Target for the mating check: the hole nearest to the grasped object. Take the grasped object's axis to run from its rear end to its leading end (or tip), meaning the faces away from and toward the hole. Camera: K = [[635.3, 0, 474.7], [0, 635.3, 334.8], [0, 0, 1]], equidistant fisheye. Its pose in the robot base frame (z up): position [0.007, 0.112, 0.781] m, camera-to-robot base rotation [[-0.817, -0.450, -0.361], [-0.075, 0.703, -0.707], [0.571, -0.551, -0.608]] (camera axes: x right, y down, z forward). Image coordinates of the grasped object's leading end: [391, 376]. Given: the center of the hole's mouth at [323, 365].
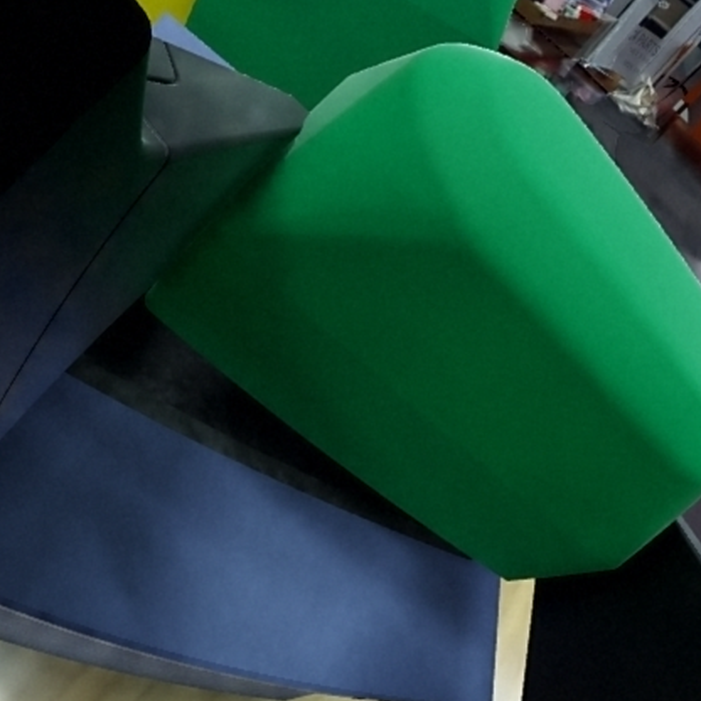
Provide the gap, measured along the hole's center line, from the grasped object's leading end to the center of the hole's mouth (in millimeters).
9.1 mm
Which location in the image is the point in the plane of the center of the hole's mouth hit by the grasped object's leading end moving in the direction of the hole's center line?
[346, 391]
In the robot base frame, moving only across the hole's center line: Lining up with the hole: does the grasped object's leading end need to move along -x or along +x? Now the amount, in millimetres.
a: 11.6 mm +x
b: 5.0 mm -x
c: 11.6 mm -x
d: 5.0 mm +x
d
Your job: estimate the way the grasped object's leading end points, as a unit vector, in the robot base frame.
[0.23, -0.16, -0.96]
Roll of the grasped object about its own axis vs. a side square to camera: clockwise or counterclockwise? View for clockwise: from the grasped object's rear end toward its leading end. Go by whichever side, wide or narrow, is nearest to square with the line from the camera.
Counterclockwise
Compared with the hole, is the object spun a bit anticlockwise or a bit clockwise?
clockwise
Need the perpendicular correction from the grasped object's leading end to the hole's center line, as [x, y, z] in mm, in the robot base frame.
[5.0, -1.0, 1.8]
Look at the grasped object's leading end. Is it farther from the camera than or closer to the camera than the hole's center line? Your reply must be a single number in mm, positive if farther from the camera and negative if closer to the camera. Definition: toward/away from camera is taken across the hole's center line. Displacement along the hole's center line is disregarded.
2.5
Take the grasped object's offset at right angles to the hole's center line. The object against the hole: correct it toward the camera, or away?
toward the camera
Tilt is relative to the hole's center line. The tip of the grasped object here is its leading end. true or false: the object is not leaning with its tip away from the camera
false
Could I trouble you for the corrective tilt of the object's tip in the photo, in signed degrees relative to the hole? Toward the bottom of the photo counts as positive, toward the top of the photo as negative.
-2.7°
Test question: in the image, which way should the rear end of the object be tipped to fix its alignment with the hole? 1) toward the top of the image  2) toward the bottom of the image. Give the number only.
2
